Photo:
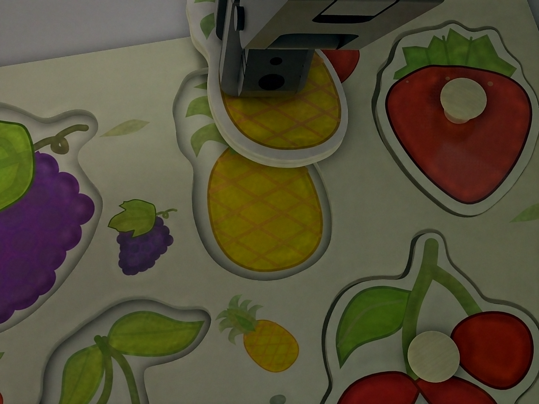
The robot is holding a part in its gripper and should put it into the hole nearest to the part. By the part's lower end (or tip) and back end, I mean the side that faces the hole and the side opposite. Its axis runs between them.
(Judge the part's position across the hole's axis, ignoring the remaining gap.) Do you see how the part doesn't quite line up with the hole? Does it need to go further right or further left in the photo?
It needs to go further left.
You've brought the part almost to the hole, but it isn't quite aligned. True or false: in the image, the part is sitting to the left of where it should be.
False
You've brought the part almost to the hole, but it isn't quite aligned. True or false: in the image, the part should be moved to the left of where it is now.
True
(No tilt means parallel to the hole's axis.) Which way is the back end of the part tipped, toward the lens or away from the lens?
Away from the lens
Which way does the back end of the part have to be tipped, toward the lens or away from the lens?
Toward the lens
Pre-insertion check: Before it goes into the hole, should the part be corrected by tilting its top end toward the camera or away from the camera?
Its top end should be tilted 8° toward the camera.
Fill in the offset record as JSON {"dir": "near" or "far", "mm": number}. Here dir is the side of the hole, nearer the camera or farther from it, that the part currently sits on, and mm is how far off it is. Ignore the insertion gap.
{"dir": "far", "mm": 22}
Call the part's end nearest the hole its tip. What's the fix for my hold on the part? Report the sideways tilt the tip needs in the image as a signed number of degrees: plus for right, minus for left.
7°
